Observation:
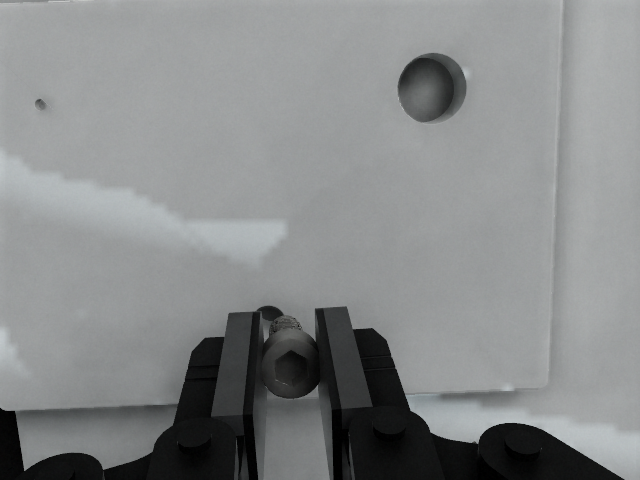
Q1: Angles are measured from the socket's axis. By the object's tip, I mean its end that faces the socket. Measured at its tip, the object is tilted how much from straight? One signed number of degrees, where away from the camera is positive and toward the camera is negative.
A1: +6°
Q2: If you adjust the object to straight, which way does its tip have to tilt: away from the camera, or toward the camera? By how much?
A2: Toward the camera, 6 degrees
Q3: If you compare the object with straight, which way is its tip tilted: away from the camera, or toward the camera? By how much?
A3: Away from the camera, 6 degrees
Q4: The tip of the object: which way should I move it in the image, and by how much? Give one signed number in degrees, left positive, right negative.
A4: -4°
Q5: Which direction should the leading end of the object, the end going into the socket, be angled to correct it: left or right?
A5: right
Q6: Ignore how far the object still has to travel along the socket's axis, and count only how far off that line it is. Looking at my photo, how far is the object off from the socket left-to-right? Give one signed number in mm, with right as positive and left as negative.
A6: +5 mm
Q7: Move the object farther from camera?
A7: Yes
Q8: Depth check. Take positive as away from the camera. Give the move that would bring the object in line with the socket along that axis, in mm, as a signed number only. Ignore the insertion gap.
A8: +3
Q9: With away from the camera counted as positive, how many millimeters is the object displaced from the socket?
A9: -3 mm
